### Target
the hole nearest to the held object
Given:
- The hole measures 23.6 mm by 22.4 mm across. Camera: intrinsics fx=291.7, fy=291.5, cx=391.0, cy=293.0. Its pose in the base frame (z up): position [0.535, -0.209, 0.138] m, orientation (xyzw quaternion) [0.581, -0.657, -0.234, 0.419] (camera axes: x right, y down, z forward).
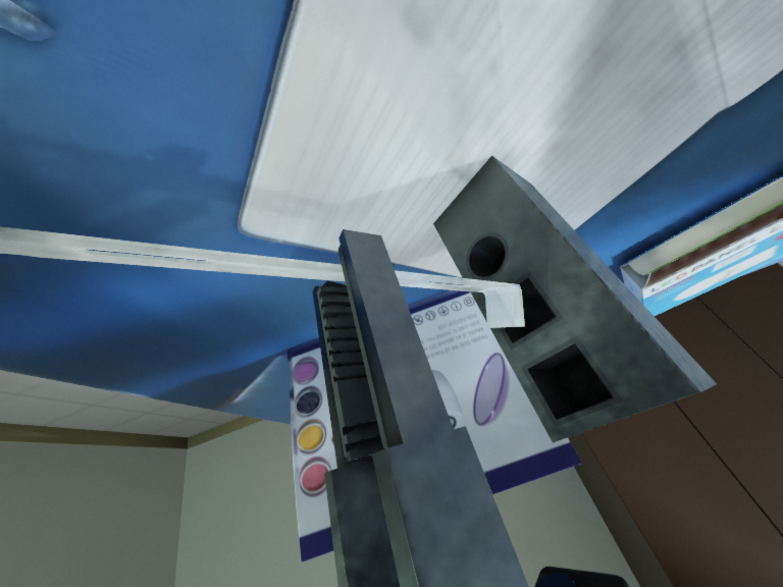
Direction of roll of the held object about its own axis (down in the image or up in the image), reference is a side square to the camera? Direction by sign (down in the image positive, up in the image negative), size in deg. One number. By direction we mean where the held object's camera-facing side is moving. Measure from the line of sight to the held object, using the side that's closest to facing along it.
-8

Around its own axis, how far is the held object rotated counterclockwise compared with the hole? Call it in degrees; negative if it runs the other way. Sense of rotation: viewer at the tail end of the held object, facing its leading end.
-30

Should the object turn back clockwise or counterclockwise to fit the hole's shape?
counterclockwise

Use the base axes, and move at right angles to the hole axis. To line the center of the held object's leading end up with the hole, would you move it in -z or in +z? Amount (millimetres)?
0.6 mm +z

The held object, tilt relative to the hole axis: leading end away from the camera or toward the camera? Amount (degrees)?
6° toward

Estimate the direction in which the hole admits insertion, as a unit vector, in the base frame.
[-0.55, -0.83, 0.00]

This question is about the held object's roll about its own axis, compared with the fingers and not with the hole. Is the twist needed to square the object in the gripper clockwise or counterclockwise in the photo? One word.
counterclockwise

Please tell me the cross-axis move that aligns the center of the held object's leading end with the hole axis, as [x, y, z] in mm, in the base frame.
[0.4, -0.3, 0.6]

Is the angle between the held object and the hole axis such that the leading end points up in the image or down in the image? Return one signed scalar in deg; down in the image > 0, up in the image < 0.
-5

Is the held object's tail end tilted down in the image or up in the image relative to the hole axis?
Down

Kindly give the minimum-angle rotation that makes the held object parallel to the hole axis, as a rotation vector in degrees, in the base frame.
[0, 0, -8]

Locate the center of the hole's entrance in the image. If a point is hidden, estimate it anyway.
(520, 310)

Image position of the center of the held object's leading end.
(504, 307)

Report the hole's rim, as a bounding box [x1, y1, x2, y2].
[490, 277, 555, 343]

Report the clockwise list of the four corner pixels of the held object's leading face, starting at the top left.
(485, 290), (521, 284), (524, 326), (488, 327)

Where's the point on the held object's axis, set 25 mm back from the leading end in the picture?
(463, 305)

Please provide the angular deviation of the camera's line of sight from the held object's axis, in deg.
38

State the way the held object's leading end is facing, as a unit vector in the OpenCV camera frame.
[0.86, 0.05, 0.52]

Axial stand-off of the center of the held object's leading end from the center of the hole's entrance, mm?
12.8 mm

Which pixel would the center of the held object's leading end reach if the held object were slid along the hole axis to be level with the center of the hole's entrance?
(518, 310)

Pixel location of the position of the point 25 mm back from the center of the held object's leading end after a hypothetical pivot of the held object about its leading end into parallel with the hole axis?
(469, 300)

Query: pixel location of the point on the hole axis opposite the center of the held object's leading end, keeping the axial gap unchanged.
(505, 307)
